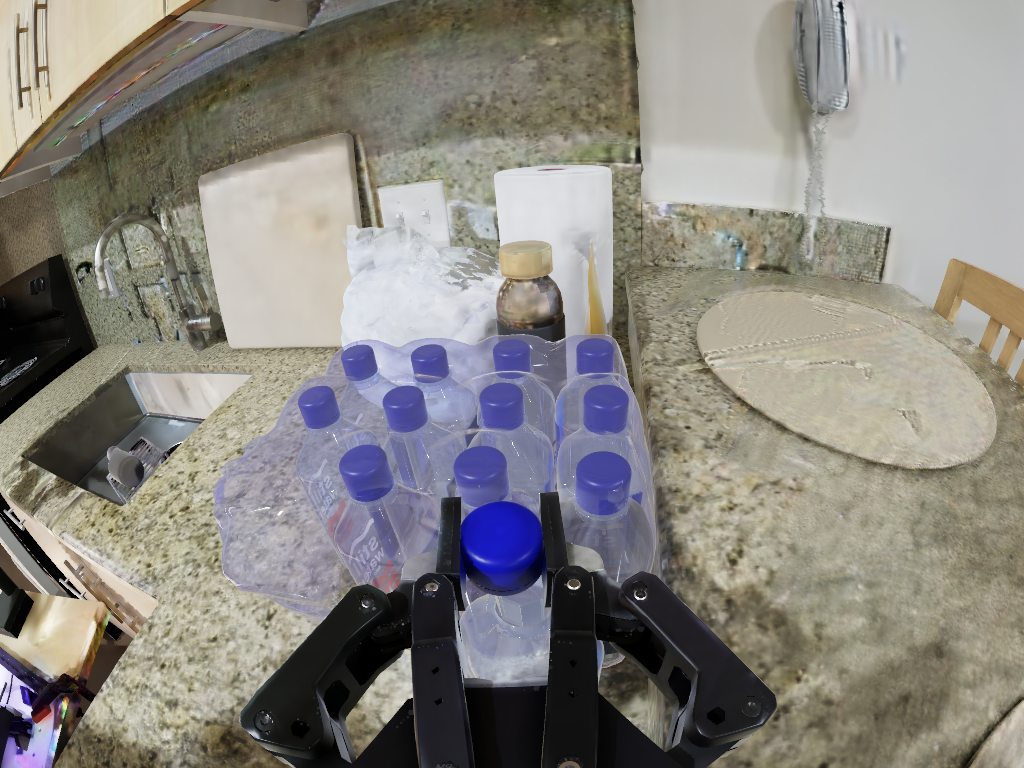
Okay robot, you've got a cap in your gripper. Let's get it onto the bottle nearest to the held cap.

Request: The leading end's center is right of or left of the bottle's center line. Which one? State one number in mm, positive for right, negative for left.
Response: -6
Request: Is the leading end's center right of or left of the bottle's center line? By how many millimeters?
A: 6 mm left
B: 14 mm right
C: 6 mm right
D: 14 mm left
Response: A
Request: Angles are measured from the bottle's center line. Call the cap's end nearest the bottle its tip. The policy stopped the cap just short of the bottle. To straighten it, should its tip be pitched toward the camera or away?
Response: Its tip should be pitched toward the camera.
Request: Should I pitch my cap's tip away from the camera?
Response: No.
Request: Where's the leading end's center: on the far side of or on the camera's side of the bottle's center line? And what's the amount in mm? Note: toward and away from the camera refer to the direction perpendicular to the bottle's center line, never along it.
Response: 0 mm
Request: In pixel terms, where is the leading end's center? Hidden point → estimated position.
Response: [504, 561]
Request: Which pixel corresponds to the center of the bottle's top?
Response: [522, 581]
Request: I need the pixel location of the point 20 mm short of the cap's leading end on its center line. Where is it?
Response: [499, 531]
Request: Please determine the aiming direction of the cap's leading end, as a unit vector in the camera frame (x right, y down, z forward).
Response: [0.06, 0.80, 0.60]
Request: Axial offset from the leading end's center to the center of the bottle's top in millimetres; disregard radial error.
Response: 15 mm
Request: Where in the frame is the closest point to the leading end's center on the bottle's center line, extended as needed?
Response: [519, 558]
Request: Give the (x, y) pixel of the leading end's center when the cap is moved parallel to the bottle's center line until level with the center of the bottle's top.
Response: [507, 584]
